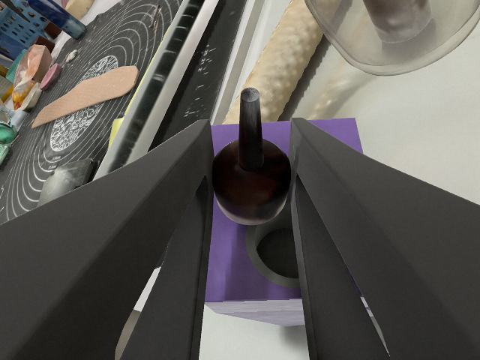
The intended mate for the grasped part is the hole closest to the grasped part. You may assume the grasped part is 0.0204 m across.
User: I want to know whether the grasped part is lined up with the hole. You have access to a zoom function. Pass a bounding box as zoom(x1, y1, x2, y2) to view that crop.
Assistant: zoom(170, 10, 450, 290)
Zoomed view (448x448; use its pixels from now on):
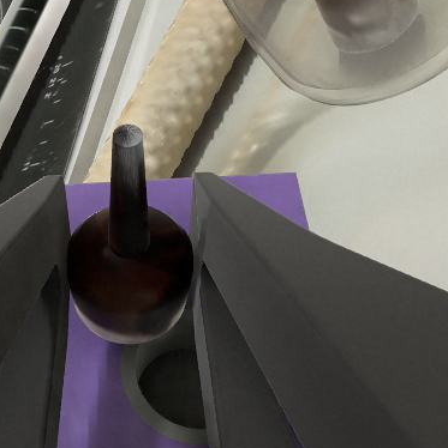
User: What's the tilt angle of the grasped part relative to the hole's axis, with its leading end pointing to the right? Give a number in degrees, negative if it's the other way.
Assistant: -1
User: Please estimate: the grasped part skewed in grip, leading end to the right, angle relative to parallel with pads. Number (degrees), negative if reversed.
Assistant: 0
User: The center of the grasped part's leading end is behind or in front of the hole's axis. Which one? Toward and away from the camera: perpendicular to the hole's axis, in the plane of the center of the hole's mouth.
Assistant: behind
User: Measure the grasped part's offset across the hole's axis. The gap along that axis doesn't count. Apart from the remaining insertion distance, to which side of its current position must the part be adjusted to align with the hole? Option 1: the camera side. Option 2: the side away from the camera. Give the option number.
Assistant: 1
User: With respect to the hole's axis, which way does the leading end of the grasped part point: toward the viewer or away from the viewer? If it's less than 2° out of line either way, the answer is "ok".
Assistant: ok
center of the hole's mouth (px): (197, 365)
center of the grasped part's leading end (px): (129, 293)
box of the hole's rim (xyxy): [134, 308, 260, 429]
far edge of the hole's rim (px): (201, 308)
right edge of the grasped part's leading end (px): (186, 299)
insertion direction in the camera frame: [0.05, 0.45, 0.89]
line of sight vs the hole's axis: 18°
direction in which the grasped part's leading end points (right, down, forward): [0.04, 0.45, 0.89]
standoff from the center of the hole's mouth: 6.3 mm
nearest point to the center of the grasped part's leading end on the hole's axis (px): (200, 354)
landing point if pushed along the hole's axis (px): (130, 306)
